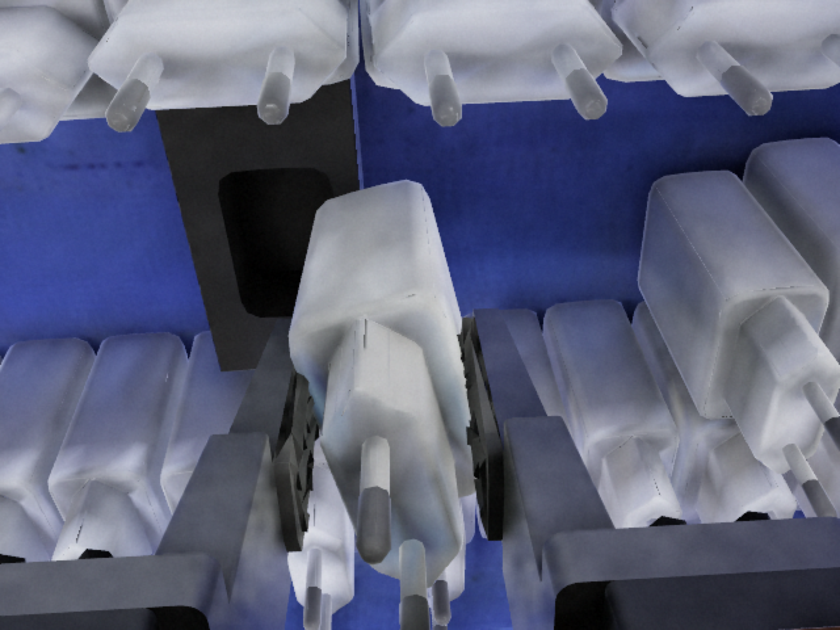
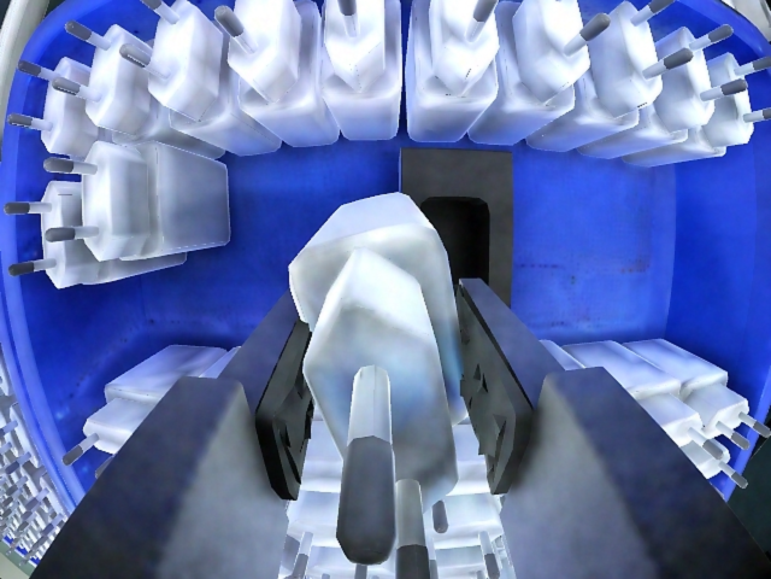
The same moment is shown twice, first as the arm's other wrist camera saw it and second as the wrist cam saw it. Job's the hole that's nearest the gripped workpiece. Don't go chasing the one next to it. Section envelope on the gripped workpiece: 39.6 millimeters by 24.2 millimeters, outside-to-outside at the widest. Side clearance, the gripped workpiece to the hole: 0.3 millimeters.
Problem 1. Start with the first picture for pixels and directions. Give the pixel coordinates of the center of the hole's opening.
x=284, y=247

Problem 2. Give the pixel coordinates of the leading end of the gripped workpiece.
x=391, y=271

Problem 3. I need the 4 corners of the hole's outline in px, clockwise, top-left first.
x=213, y=172, x=329, y=165, x=346, y=312, x=244, y=319

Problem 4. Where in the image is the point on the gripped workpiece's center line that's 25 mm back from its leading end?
x=392, y=326

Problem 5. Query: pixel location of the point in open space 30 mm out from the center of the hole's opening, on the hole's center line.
x=274, y=330

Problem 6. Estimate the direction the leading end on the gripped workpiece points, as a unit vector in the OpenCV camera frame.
[-0.04, -0.47, 0.88]

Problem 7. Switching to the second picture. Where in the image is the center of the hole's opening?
x=455, y=254

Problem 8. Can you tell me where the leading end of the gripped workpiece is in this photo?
x=384, y=260

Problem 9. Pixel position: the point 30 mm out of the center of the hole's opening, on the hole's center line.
x=475, y=264

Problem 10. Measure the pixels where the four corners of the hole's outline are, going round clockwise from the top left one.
x=418, y=195, x=489, y=197, x=487, y=310, x=419, y=312

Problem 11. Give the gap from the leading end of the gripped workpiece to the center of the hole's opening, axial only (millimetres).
13.0

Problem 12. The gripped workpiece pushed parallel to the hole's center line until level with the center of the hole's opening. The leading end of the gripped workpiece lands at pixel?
x=385, y=256

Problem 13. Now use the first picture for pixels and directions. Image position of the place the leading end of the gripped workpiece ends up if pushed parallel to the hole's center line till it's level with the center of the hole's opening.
x=389, y=239

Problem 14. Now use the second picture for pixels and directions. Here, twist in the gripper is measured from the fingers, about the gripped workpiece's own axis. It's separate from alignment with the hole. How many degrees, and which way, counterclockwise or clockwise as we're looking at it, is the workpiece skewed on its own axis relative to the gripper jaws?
12 degrees counterclockwise

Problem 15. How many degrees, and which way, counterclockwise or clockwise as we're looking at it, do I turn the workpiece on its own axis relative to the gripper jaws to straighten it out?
12 degrees clockwise

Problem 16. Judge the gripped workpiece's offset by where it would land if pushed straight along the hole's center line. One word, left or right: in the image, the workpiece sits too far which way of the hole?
left

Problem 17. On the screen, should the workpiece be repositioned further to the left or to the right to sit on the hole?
It should be repositioned further to the right.

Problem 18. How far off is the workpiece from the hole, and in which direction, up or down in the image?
0.9 mm down

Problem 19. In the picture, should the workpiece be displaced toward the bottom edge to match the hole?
No

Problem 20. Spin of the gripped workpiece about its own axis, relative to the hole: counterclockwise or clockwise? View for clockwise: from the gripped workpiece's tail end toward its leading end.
counterclockwise

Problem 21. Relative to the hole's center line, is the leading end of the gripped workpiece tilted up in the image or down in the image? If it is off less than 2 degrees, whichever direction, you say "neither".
up

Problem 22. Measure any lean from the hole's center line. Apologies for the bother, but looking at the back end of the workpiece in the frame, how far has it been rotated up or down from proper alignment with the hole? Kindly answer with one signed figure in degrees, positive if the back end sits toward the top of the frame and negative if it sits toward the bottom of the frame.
-10°
